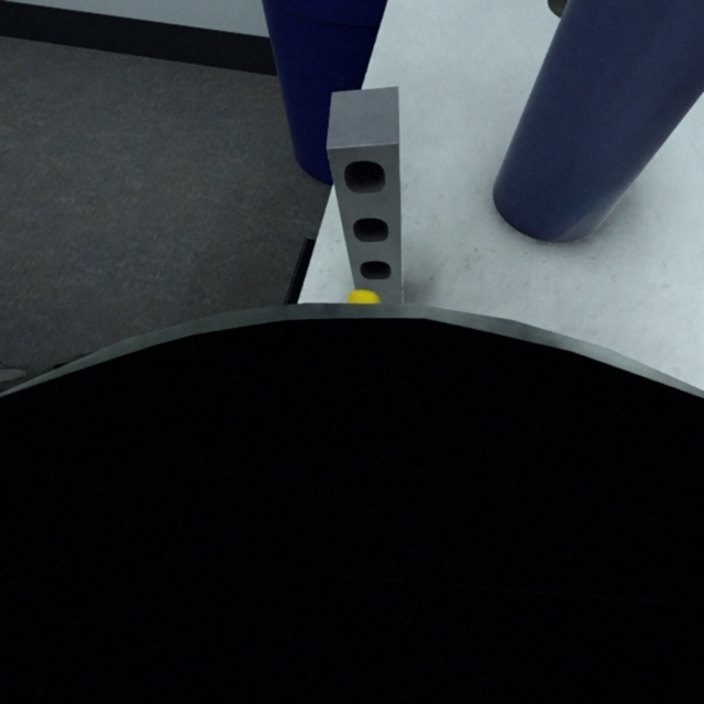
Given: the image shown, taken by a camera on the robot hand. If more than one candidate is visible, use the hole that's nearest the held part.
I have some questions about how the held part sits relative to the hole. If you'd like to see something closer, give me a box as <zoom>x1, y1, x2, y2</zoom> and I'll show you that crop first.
<zoom>290, 200, 440, 350</zoom>
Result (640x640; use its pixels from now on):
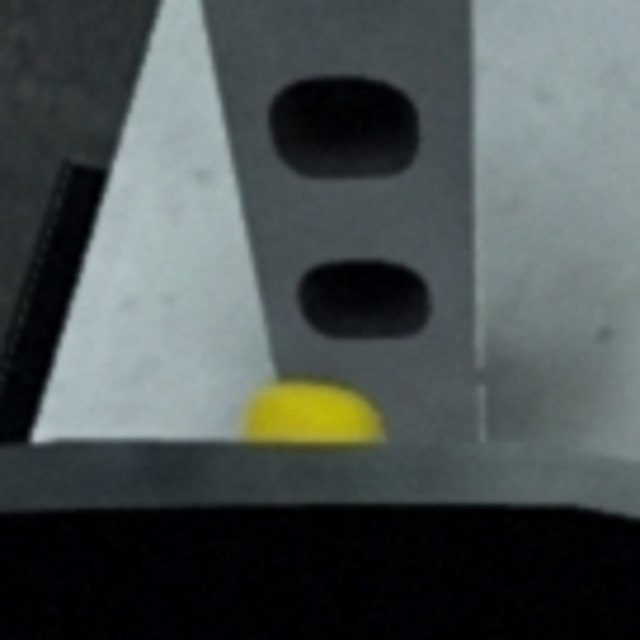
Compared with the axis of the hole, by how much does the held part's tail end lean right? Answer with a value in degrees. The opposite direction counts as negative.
-3
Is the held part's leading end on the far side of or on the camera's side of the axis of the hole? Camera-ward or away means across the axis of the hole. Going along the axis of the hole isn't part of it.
far side
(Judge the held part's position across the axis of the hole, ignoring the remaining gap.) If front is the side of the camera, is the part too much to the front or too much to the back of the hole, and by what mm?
Too much to the back, 3.3 mm.
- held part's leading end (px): x=318, y=406
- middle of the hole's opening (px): x=343, y=131
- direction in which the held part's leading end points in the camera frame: [0.10, -0.92, 0.38]
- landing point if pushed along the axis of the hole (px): x=327, y=154
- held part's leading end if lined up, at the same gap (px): x=335, y=386
